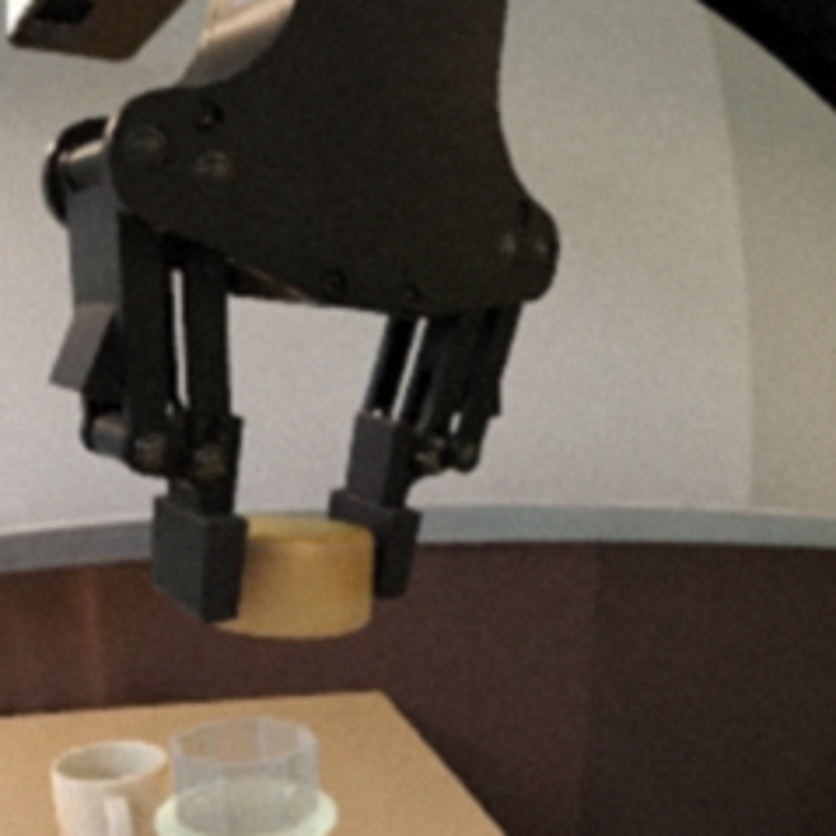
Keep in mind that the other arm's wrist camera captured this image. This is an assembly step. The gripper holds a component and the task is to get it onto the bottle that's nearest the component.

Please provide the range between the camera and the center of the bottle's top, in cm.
13.6 cm
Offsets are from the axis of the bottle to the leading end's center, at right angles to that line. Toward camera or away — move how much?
15.7 mm toward the camera.
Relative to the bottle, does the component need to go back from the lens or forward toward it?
Forward toward the lens, 15.7 mm.
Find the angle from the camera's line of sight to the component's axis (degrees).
75°
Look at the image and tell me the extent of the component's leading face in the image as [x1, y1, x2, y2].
[197, 593, 369, 638]
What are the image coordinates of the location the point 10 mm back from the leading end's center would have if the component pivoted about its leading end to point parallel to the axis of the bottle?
(281, 559)
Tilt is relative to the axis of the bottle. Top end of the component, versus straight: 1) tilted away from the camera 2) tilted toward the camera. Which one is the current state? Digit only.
2
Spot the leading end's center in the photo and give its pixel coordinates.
(283, 613)
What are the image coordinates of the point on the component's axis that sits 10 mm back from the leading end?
(286, 560)
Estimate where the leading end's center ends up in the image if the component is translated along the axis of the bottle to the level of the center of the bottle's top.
(287, 710)
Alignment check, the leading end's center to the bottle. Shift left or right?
Left
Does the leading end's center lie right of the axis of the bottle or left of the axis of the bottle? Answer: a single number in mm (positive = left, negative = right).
-8.3
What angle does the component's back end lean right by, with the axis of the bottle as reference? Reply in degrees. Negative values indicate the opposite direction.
4
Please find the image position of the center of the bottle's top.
(242, 739)
